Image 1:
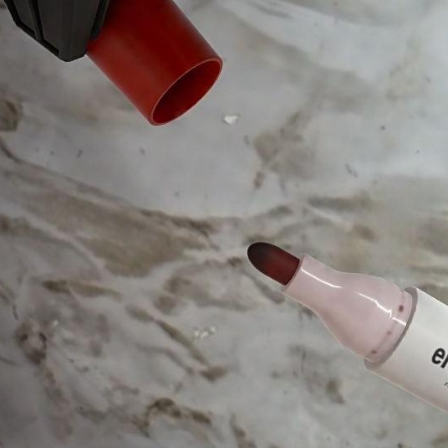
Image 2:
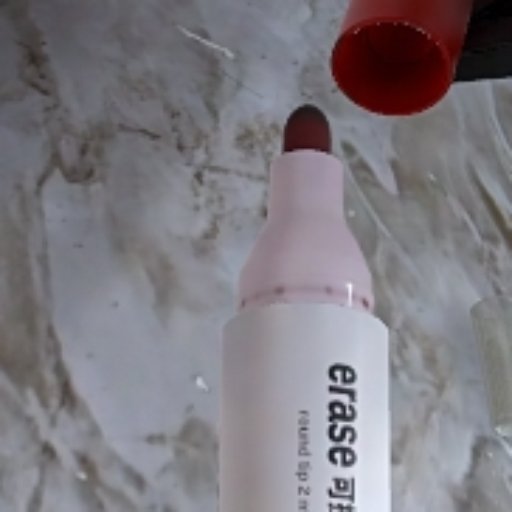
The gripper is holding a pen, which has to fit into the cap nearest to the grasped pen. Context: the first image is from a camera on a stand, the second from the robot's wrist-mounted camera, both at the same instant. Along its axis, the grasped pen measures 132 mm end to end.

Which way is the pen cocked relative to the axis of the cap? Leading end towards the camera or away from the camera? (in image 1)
towards

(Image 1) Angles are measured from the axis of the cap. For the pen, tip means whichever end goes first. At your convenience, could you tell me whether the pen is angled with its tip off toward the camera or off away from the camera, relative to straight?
Toward

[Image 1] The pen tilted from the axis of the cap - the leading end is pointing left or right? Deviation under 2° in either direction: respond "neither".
left

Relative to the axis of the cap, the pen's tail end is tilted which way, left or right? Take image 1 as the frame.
right

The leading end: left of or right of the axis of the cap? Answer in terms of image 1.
left

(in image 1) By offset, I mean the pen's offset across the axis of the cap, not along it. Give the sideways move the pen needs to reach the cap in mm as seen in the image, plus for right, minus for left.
+8.7 mm

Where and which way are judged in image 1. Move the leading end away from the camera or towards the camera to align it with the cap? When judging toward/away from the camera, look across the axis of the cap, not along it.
away

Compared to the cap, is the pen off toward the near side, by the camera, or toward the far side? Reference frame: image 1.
Toward the near side, 4.7 mm.
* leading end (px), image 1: (248, 247)
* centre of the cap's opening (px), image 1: (186, 92)
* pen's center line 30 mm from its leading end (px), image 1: (407, 337)
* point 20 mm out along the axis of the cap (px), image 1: (267, 185)
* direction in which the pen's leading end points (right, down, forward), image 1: [-0.85, -0.47, -0.25]
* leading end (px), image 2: (307, 106)
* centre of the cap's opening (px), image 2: (391, 68)
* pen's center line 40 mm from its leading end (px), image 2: (303, 469)
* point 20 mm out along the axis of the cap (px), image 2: (368, 144)
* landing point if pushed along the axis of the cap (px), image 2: (348, 10)
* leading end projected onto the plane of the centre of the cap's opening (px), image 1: (139, 121)

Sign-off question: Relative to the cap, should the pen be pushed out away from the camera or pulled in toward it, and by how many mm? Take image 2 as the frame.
Out away from the camera, 6.6 mm

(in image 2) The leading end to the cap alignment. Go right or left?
right

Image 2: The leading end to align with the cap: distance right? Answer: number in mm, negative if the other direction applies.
7.4
